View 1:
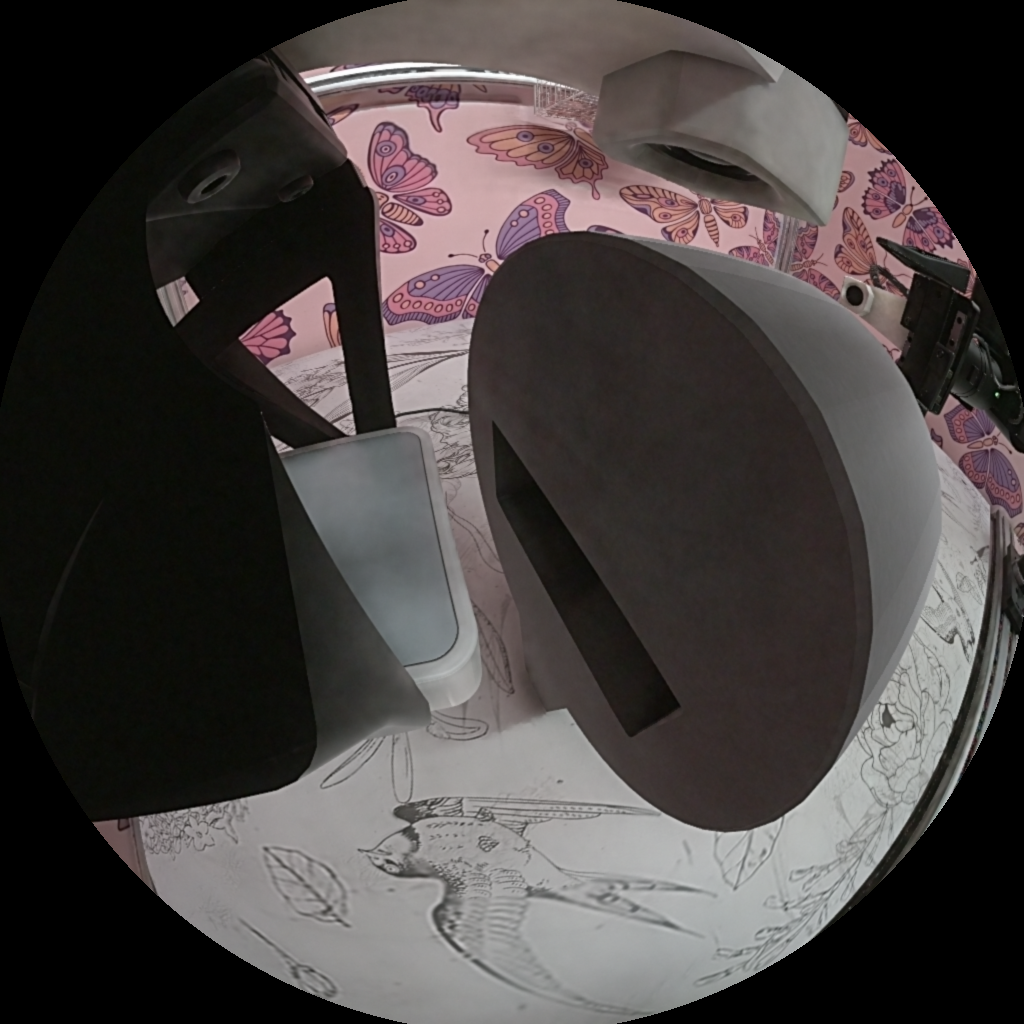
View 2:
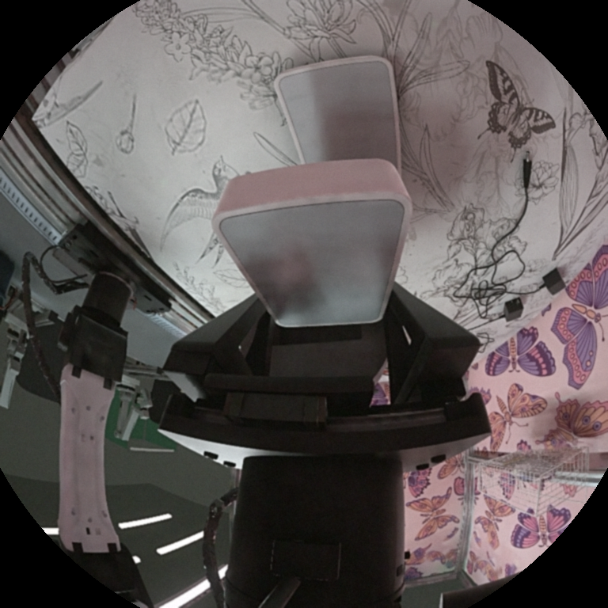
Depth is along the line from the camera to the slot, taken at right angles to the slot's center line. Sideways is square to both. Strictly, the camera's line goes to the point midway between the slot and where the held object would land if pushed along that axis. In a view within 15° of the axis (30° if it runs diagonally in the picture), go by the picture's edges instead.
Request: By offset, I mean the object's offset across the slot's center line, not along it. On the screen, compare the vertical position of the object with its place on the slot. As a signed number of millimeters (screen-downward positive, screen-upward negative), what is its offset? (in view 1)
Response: -13 mm
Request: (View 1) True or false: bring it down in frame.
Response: True
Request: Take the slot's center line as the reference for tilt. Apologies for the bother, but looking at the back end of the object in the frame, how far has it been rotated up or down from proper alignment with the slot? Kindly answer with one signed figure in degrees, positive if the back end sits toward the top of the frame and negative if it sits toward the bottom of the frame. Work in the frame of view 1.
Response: +7°
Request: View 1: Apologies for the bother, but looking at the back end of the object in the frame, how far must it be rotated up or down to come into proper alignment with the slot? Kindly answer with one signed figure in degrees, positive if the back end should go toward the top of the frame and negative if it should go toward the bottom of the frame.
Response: -7°
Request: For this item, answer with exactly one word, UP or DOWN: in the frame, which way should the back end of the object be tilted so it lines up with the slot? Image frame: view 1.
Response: DOWN
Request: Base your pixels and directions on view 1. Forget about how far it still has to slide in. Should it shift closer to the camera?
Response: Yes
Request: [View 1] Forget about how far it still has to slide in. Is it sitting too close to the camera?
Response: No
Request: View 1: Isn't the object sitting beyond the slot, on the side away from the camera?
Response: Yes
